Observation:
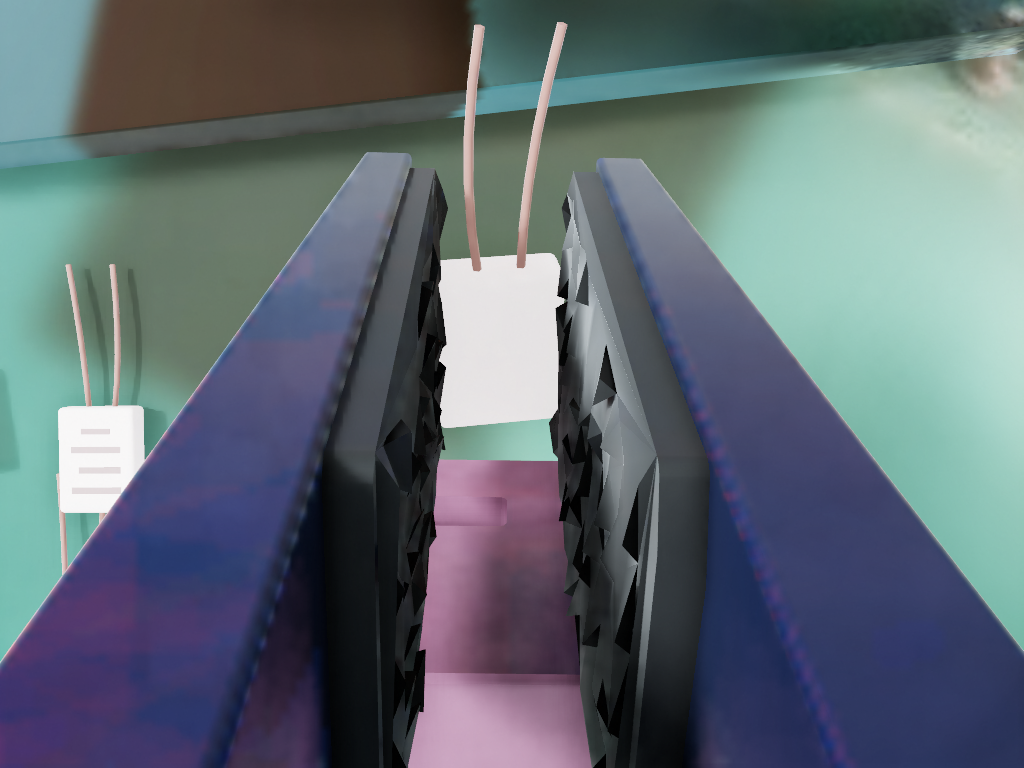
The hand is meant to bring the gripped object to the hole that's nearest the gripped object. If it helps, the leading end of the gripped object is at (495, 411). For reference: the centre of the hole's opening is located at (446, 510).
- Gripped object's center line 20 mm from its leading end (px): (499, 206)
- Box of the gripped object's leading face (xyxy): [433, 391, 558, 431]
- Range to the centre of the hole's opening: 10.4 cm
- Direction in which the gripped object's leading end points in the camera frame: [-0.02, 0.83, 0.56]
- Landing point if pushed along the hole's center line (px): (495, 512)
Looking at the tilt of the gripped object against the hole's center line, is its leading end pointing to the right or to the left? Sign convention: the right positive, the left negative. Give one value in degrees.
-0.5
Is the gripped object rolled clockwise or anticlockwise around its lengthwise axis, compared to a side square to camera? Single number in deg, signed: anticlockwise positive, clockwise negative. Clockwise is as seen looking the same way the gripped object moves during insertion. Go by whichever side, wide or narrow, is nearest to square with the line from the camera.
11.0
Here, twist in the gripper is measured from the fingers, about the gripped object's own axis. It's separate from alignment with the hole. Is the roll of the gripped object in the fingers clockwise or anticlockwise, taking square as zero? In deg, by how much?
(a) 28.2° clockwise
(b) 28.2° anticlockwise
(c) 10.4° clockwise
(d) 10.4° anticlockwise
d
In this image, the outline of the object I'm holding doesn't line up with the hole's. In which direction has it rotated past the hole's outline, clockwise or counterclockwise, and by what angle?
Counterclockwise, 11.7°.
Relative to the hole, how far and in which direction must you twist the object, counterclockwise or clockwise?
Twist it 11.7° clockwise.
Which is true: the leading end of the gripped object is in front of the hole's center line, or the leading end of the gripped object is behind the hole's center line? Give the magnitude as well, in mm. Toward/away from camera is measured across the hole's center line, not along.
0 mm
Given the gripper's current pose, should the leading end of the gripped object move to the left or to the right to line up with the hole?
Left
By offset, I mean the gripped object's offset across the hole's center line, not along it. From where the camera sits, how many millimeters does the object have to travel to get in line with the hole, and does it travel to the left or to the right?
5 mm, to the left
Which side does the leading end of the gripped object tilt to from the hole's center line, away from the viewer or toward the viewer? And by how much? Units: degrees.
10.4° away
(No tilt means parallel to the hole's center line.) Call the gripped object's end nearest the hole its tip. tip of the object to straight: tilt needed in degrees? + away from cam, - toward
-10.4°
